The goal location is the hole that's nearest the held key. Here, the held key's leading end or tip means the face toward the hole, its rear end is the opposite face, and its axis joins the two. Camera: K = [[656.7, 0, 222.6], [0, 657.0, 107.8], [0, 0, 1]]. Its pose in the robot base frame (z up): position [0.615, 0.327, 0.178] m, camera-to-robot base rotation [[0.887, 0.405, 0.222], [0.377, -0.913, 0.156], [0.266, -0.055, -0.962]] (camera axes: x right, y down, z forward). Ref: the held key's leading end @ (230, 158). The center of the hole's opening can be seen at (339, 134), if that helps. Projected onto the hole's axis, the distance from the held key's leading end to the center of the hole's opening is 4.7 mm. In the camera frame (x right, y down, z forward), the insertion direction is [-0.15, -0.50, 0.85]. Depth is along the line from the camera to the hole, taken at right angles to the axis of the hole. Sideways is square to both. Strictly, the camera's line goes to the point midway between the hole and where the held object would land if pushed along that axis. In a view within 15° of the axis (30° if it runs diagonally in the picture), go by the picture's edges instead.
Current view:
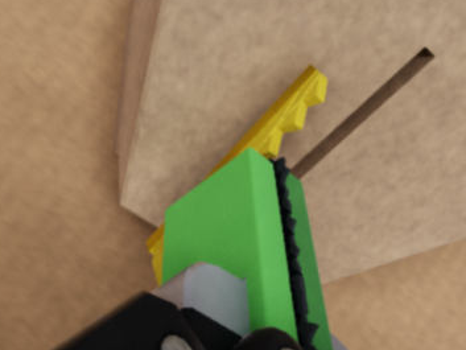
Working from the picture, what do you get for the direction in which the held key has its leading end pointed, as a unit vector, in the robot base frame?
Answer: [-0.19, 0.40, -0.90]
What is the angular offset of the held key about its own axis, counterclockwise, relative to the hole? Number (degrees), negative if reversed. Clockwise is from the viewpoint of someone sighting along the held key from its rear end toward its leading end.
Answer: -1.4
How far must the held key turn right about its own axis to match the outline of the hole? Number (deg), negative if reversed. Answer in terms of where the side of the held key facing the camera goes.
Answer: -1.4
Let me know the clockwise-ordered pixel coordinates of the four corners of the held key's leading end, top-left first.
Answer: (310, 63), (319, 72), (155, 248), (144, 241)
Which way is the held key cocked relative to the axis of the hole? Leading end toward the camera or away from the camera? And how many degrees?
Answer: away, 3.6°
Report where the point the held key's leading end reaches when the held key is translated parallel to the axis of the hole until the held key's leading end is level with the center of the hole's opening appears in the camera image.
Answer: (226, 145)
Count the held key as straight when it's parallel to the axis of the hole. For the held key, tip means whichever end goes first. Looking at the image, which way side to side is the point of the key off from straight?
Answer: Left
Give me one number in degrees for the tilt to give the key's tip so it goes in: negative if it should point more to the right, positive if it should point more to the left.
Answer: -8.1°
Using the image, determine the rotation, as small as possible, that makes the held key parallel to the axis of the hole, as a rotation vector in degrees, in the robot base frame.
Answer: [8, -2, -2]
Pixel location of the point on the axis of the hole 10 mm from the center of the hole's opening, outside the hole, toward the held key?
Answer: (354, 161)
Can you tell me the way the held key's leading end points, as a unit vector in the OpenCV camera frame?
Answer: [-0.25, -0.39, 0.88]
